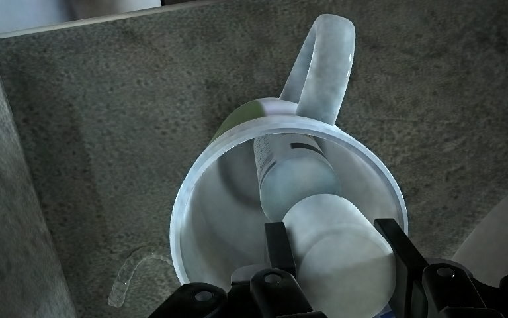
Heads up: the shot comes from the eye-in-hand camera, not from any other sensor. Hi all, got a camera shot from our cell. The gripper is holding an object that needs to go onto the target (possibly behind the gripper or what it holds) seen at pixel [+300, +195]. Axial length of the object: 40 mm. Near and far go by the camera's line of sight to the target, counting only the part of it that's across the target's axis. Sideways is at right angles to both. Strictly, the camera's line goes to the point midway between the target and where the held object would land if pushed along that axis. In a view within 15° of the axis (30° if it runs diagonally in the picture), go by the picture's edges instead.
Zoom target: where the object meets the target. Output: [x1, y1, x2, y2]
[180, 68, 430, 318]
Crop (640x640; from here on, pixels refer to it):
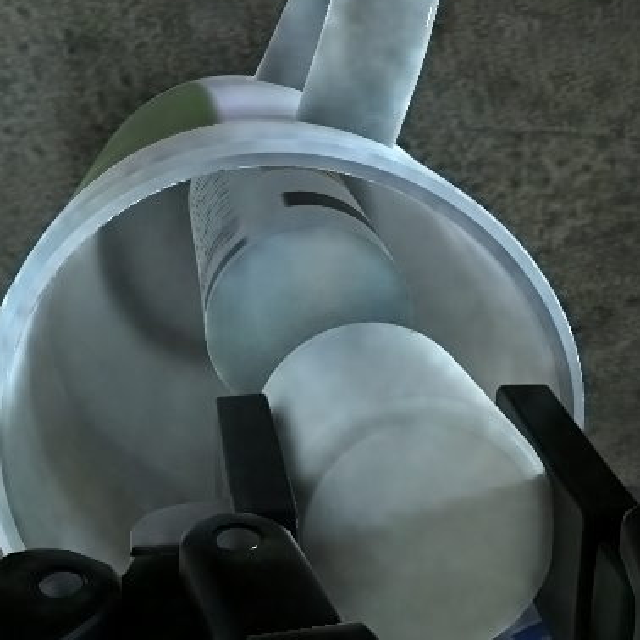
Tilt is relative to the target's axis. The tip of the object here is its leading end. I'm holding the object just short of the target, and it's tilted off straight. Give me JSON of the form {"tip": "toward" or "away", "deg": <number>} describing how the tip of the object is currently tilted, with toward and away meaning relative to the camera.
{"tip": "away", "deg": 8}
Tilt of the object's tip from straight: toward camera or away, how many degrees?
Away, 8°
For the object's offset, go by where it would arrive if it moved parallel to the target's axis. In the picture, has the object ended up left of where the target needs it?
No
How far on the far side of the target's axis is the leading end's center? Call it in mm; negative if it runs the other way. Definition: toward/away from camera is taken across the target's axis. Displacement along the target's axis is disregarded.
10.9
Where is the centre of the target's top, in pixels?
(309, 327)
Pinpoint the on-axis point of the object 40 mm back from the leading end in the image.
(421, 538)
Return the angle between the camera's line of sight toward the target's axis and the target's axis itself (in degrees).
23 degrees
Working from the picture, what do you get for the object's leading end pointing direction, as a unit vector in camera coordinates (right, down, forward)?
[-0.02, -0.15, 0.99]
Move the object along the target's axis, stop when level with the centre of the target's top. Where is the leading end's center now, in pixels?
(344, 378)
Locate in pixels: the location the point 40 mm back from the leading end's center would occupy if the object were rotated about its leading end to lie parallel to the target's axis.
(422, 583)
